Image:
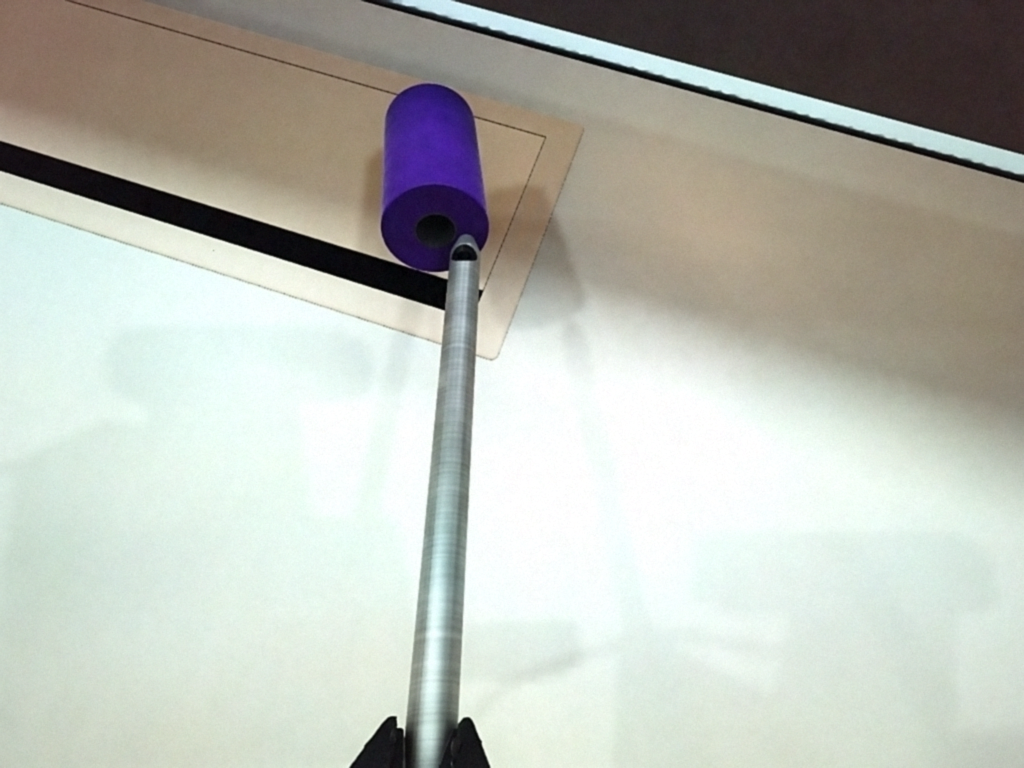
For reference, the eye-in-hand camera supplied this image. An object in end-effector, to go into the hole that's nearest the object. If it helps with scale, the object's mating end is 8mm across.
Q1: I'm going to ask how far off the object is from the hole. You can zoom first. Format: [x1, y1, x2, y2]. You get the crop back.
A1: [330, 160, 520, 350]
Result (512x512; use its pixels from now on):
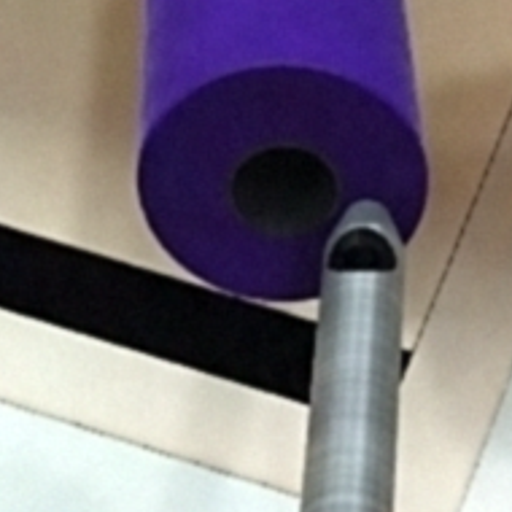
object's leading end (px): (367, 217)
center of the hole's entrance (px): (284, 190)
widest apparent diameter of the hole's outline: 105 px
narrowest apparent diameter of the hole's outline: 86 px
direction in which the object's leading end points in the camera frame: [0.00, -0.76, 0.65]
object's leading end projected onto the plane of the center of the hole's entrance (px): (364, 184)
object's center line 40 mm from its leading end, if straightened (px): (396, 505)
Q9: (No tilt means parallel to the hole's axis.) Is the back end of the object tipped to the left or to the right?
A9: left
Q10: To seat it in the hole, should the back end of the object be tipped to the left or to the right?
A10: right
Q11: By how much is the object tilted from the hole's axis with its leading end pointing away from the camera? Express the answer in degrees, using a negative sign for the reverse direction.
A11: -0.5
